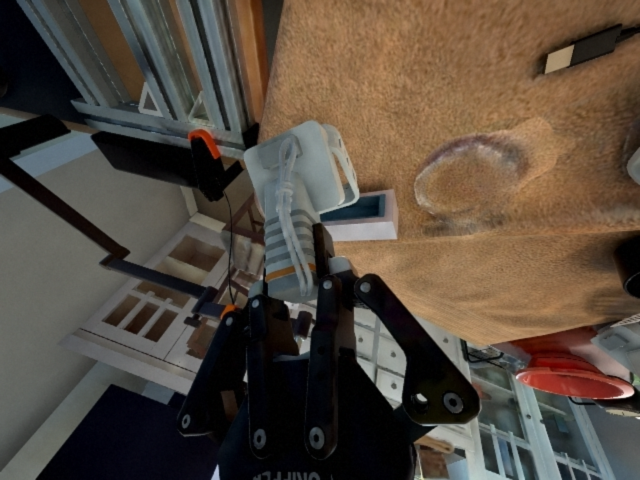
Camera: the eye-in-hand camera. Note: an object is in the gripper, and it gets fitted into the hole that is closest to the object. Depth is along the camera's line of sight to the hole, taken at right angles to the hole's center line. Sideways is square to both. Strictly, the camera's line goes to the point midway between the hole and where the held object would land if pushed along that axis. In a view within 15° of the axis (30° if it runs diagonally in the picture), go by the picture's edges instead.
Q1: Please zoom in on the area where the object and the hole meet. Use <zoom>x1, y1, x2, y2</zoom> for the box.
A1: <zoom>240, 30, 480, 270</zoom>
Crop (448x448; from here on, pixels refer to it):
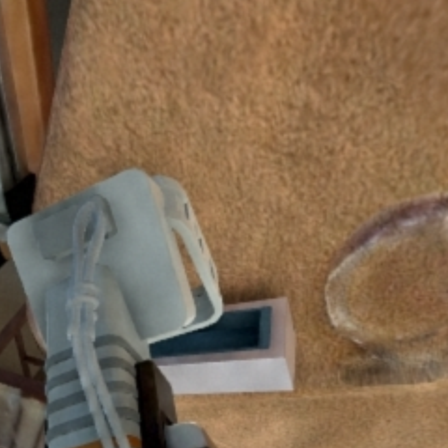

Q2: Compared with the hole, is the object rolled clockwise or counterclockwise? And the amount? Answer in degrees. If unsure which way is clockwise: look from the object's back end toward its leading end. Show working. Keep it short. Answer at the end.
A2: Across its leading end, its midline runs from (113, 337) to (212, 305)
Matched to the hole, that would run from (114, 327) to (212, 316)
So it's rolled about 13° counterclockwise
So: 13° counterclockwise

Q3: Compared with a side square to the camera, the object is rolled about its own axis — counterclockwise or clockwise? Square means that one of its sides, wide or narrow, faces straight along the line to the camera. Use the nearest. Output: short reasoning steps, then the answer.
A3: Across its leading end, its midline runs from (113, 337) to (212, 305)
Square to the camera, that would run from (117, 353) to (205, 290)
So it's rolled about 23° clockwise
So: Clockwise

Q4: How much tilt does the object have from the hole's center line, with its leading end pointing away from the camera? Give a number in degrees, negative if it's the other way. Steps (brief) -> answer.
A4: If it were straight, the object would be seen about 45° from end-on
It's seen about 41° from end-on
Its back end leans 45 - 41 = 4° closer to the camera, so its leading end points farther from the camera
So: 4
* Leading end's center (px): (160, 322)
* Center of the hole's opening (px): (196, 334)
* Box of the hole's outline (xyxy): [137, 309, 261, 356]
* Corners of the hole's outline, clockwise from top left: (145, 324), (261, 309), (258, 346), (137, 356)
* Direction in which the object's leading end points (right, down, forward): [0.40, 0.39, 0.83]
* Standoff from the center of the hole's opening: 26.1 mm
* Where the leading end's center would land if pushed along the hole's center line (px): (176, 347)
